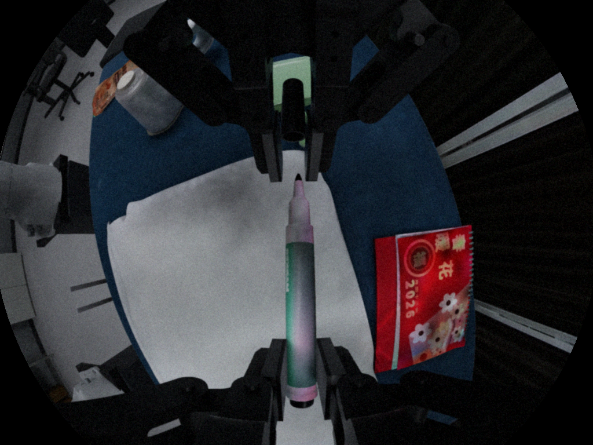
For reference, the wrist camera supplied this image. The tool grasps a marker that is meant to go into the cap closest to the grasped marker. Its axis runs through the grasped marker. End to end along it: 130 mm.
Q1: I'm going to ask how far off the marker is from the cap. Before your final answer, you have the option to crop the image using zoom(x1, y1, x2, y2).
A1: zoom(250, 110, 360, 220)
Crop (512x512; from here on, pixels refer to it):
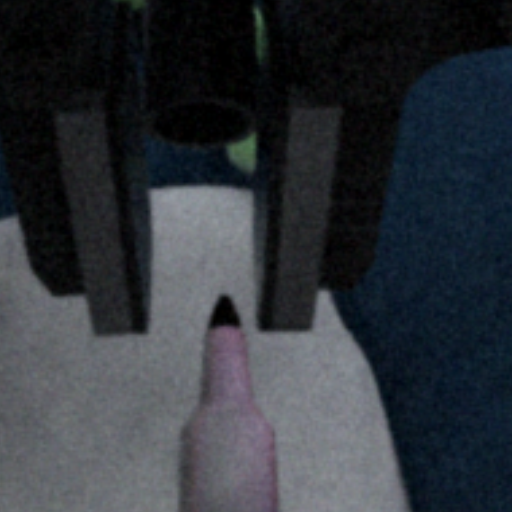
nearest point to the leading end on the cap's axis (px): [201, 285]
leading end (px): [224, 297]
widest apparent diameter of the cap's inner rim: 95 px
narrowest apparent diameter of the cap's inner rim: 41 px
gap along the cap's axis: 22.4 mm
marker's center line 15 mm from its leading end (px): [226, 399]
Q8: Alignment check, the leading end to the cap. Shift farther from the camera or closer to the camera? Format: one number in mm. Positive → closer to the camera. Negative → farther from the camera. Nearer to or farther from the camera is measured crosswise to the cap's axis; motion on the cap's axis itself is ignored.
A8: +5.8
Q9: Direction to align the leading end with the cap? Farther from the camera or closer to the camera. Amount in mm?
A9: 5.8 mm closer
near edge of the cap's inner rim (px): [199, 102]
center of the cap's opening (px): [200, 124]
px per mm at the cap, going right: 7.7
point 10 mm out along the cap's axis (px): [201, 193]
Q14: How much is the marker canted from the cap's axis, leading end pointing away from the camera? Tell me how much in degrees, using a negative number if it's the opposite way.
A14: +18
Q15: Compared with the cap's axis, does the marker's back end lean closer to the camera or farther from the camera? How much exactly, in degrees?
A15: 18° closer
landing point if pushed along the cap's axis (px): [222, 142]
